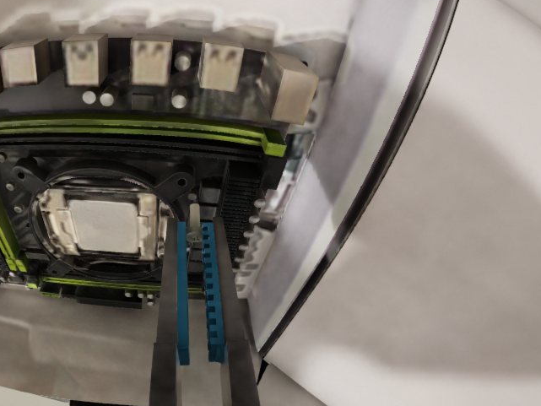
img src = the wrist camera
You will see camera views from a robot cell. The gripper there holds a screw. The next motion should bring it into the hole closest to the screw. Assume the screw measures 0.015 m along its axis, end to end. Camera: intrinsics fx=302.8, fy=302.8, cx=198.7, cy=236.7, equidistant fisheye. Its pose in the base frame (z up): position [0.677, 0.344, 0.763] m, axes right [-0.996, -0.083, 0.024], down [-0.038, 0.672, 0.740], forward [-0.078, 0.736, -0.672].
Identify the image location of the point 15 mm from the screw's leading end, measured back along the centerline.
(195, 238)
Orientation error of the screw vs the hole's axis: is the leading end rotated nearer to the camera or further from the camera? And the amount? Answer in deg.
nearer, 14 degrees
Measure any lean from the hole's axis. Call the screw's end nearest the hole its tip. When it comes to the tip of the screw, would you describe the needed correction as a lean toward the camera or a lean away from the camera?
Away
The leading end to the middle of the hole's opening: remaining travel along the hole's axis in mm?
17.8 mm
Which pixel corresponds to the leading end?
(194, 205)
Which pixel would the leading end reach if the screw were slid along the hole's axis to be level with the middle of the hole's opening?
(194, 178)
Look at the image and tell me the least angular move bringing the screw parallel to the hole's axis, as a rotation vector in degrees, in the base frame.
[14, 2, 0]
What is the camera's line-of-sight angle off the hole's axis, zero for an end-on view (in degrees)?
37 degrees
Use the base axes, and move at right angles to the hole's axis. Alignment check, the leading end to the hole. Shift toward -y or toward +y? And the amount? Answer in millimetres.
+y, 2.5 mm
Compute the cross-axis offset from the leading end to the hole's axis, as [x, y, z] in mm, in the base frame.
[5.3, 2.5, 0.0]
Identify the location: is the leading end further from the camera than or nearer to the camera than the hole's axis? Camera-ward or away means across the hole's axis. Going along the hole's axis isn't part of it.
nearer
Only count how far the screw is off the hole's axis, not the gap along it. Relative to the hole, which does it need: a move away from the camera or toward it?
away
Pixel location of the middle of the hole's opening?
(181, 182)
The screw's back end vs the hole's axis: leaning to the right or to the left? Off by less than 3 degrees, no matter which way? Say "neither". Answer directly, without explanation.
neither
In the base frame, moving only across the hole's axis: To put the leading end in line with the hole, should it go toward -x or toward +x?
+x
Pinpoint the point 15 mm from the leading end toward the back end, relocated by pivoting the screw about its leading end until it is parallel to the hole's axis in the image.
(195, 232)
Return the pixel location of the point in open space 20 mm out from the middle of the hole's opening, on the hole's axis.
(181, 212)
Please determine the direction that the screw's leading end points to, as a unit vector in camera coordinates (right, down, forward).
[-0.03, -0.88, 0.47]
